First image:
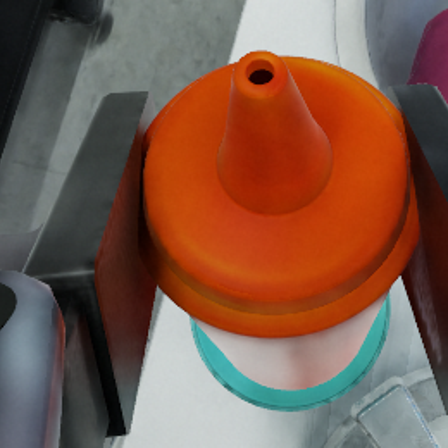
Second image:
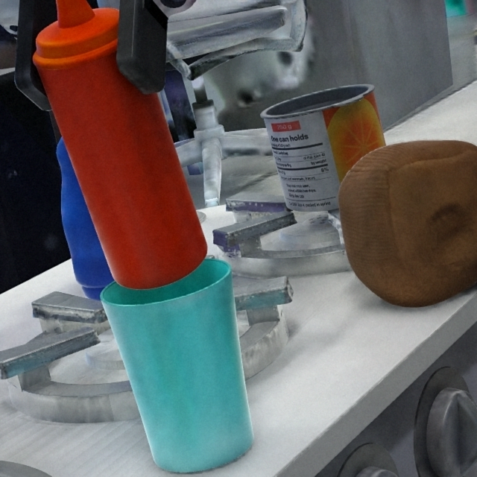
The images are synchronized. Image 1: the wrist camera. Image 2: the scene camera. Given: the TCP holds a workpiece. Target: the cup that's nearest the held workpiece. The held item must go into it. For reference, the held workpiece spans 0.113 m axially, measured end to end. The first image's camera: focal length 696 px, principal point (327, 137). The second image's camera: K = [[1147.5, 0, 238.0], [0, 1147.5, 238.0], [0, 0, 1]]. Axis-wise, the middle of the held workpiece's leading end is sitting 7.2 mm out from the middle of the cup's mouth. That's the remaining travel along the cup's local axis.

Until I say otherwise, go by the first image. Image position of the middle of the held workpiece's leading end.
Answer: (292, 309)

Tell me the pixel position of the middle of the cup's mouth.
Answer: (291, 306)

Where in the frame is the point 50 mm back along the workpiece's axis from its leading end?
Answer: (286, 256)

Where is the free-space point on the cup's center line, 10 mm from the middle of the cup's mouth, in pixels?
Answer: (291, 310)

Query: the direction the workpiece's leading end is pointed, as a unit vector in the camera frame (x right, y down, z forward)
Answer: [-0.03, 0.40, 0.92]

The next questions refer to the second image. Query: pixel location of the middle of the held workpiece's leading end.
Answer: (160, 262)

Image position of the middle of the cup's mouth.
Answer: (165, 280)

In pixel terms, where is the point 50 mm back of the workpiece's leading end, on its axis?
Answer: (117, 140)

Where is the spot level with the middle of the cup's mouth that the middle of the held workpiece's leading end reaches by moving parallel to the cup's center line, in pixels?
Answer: (165, 280)

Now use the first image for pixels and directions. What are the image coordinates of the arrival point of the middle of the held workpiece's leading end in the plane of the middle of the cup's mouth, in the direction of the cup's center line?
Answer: (291, 306)

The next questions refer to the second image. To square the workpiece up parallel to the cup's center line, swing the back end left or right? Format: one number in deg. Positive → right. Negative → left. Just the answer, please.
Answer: 6

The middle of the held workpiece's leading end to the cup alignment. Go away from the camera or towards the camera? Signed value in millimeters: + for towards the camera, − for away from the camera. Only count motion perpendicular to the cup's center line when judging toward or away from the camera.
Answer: -0.1

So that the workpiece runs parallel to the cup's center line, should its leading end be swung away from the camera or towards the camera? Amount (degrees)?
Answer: towards, 14°

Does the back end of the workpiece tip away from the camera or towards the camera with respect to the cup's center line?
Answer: towards
